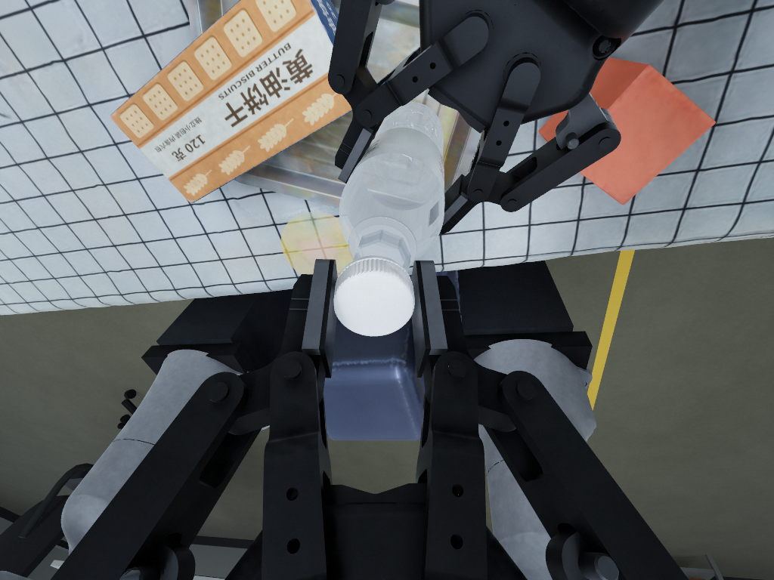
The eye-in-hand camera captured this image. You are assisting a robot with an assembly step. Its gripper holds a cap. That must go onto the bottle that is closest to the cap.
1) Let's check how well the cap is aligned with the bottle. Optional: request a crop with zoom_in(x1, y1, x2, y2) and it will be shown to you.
zoom_in(330, 220, 460, 350)
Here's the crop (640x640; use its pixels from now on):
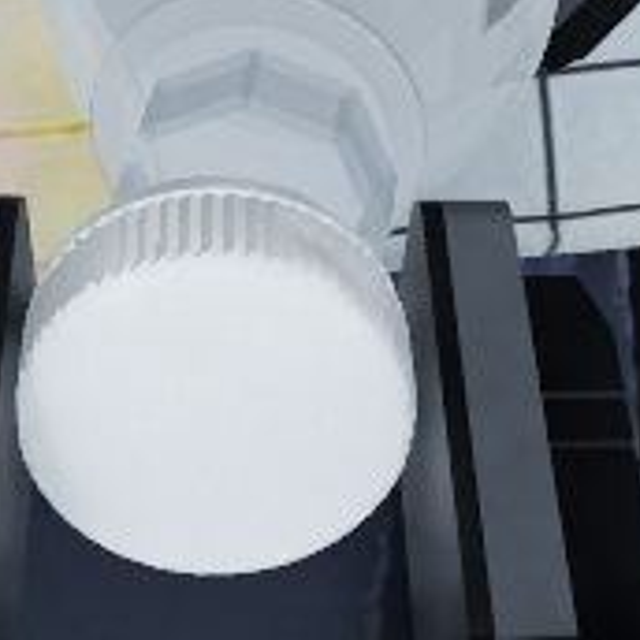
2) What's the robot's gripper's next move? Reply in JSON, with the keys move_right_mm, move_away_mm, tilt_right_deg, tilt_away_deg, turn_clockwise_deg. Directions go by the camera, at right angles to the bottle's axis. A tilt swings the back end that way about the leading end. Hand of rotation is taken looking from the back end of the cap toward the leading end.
{"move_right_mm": 0.1, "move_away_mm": -0.7, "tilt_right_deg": -8, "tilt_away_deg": 6, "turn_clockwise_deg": 0}
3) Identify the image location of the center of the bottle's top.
[247, 220]
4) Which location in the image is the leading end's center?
[216, 338]
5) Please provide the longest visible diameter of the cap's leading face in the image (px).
374 px
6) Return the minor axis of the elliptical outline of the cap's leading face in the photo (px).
309 px
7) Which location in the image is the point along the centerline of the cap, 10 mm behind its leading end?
[216, 414]
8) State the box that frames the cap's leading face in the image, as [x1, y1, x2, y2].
[28, 173, 401, 483]
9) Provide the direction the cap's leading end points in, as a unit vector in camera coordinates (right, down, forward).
[-0.03, -0.56, 0.83]
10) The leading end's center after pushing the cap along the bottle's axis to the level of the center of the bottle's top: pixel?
[244, 226]
